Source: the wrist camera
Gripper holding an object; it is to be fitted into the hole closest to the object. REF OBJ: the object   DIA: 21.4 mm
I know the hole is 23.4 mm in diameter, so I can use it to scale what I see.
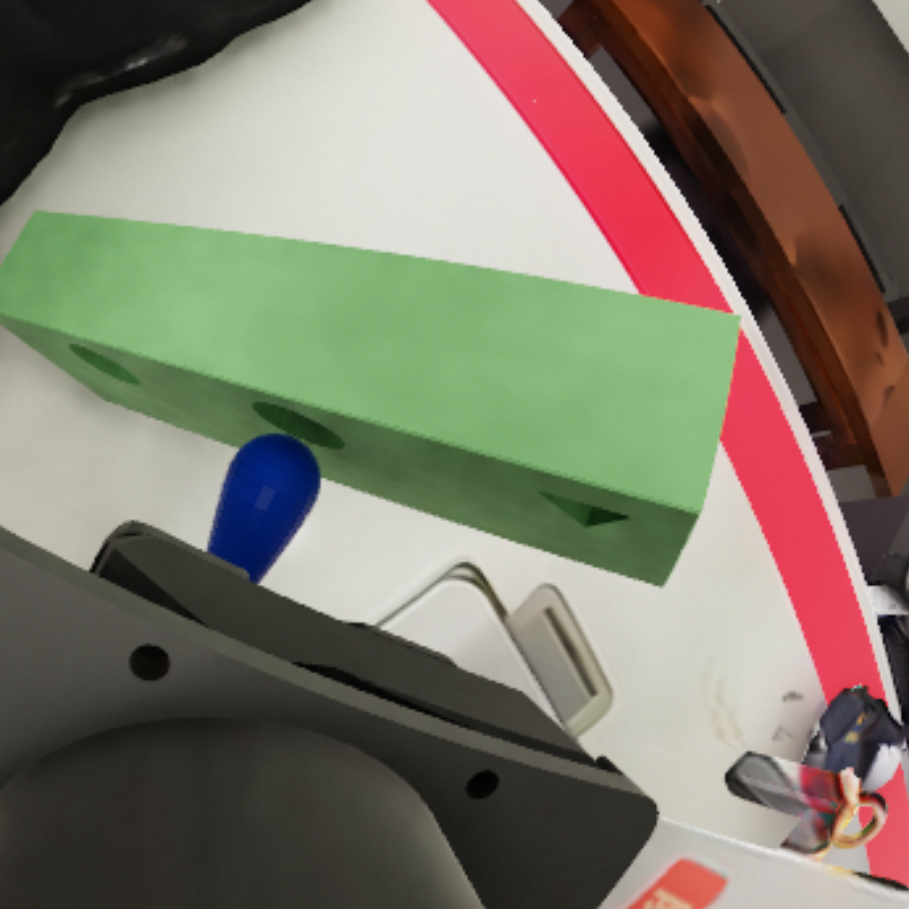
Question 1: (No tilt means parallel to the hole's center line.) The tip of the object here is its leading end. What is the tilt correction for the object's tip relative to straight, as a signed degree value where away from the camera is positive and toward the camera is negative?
+15°

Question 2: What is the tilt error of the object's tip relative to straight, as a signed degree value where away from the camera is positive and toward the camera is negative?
-15°

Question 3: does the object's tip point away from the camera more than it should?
no
